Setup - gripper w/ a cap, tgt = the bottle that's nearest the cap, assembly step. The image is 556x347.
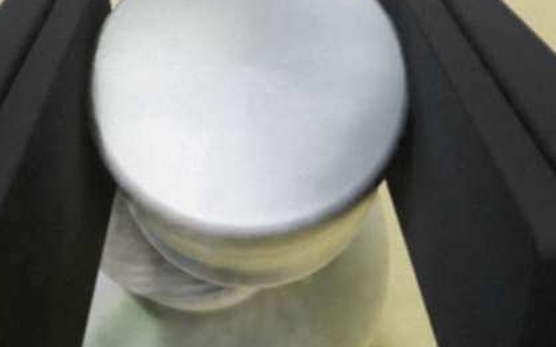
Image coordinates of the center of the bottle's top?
[184, 174]
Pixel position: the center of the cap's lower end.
[250, 154]
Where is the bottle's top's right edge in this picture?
[301, 173]
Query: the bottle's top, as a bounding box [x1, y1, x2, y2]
[69, 64, 301, 302]
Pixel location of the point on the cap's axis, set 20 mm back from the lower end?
[247, 77]
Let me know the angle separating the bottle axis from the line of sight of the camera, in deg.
14.1°
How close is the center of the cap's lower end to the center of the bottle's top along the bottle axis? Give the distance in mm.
Unclear when looking along the axis: about 0 to 11 mm. A side view would help.
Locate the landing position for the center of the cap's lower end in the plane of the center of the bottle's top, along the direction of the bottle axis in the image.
[250, 158]
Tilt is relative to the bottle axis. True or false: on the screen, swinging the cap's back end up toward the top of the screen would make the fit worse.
True
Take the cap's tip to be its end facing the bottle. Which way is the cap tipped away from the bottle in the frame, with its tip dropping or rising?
dropping
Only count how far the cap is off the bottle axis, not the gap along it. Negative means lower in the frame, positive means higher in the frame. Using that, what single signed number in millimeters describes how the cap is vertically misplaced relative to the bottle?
+2 mm
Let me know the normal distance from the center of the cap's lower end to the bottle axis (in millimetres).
8 mm
